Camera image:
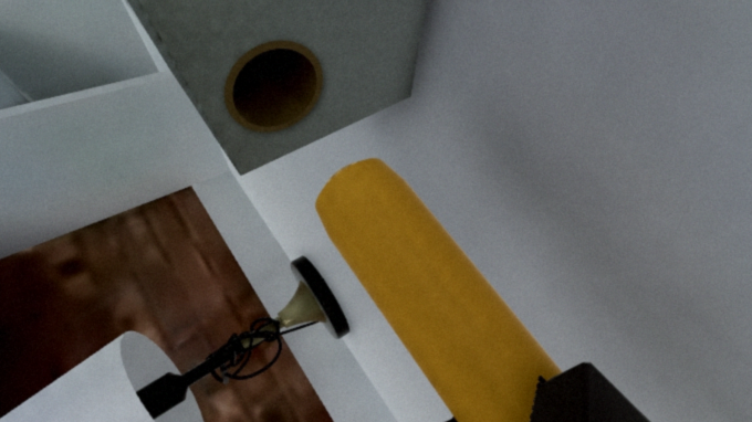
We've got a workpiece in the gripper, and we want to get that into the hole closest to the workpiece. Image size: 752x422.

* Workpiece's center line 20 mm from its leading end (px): (407, 261)
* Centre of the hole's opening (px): (277, 91)
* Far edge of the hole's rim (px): (297, 116)
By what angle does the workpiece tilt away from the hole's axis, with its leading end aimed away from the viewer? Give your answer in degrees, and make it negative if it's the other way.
-3
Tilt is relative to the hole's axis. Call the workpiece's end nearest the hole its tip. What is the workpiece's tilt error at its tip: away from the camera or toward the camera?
The tip is off by 3° toward the camera.
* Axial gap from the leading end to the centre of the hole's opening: 30 mm
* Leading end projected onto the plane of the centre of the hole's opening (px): (270, 82)
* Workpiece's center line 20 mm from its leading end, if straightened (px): (407, 259)
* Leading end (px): (345, 180)
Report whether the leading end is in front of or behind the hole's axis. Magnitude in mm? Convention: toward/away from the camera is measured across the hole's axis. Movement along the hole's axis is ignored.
3 mm in front
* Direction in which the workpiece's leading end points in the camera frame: [-0.60, -0.78, 0.19]
